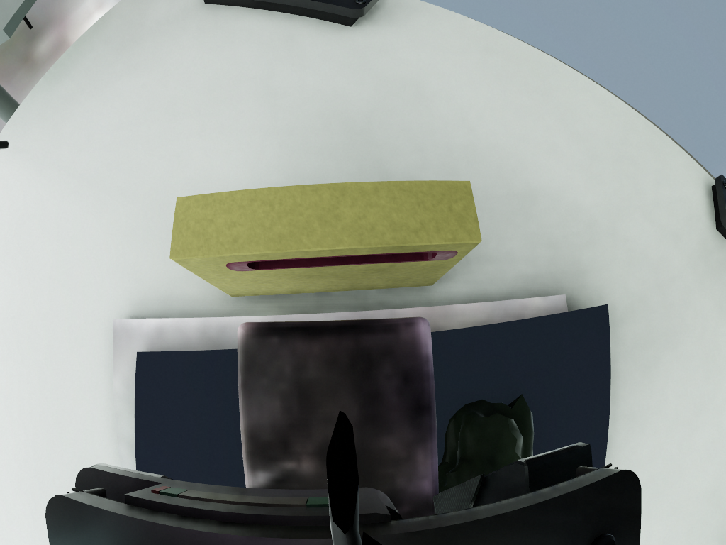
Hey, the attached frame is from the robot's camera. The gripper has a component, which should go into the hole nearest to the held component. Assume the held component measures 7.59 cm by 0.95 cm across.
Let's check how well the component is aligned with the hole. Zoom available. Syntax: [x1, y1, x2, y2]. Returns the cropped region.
[180, 100, 580, 500]
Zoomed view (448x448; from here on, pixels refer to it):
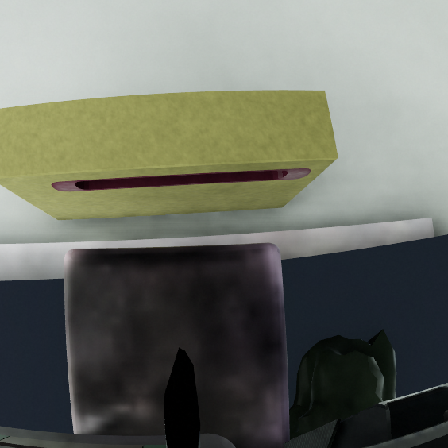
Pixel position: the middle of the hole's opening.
(181,180)
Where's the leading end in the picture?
(171,246)
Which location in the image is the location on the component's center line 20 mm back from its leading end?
(173,304)
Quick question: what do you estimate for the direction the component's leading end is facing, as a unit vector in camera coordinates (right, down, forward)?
[-0.05, -0.97, 0.25]
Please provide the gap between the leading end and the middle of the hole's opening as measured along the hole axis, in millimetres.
23.8
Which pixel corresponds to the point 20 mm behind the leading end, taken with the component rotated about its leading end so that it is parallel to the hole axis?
(175,304)
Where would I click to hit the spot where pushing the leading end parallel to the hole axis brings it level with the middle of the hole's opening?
(168,180)
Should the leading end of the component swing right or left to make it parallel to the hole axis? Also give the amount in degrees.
1 deg left
